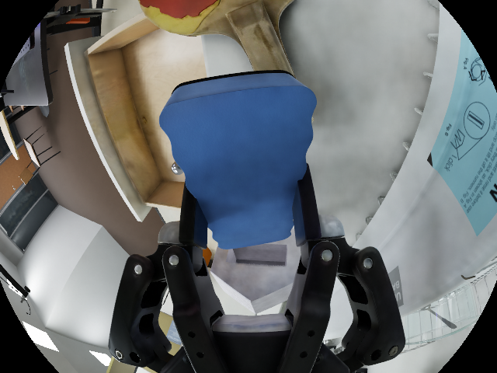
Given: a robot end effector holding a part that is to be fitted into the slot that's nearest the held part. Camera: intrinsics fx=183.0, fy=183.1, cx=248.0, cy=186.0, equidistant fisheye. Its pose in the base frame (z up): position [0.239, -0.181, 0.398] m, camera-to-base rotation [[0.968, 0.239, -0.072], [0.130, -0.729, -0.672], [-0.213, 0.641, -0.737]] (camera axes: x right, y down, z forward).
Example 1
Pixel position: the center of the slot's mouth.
(257, 253)

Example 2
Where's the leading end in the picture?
(253, 232)

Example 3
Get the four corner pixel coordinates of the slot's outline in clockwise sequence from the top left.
(230, 241), (287, 244), (286, 266), (225, 262)

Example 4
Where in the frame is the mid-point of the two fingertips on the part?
(247, 170)

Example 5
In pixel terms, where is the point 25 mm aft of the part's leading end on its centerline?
(251, 214)

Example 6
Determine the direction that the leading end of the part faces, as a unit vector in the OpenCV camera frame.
[0.08, 0.66, 0.75]

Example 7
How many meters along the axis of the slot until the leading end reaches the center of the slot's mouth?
0.0330 m

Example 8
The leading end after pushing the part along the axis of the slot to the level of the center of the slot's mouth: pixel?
(256, 253)

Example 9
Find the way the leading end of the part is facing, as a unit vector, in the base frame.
[0.18, -0.97, -0.14]

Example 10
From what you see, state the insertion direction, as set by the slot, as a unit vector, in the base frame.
[0.24, -0.97, 0.00]

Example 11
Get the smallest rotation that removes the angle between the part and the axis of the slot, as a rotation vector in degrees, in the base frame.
[-8, -2, 3]

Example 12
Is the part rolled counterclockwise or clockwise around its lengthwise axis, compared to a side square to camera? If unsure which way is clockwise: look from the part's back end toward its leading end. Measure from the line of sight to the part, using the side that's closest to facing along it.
counterclockwise

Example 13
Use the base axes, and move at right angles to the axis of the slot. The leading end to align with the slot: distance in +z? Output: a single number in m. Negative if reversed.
-0.0002

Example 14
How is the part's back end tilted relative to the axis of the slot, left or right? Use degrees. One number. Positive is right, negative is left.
1

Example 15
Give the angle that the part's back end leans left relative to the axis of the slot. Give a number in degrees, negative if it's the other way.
-1

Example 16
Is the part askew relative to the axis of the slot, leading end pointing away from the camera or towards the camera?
away

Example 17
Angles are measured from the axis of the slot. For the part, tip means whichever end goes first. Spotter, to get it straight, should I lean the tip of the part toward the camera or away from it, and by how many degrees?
Toward the camera, 9°

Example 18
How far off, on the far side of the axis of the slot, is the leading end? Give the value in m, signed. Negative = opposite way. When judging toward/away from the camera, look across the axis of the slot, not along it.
-0.0001

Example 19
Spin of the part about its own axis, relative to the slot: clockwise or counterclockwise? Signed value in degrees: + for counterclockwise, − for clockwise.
16

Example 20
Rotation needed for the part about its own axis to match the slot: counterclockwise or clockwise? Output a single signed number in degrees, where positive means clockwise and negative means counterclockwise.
16
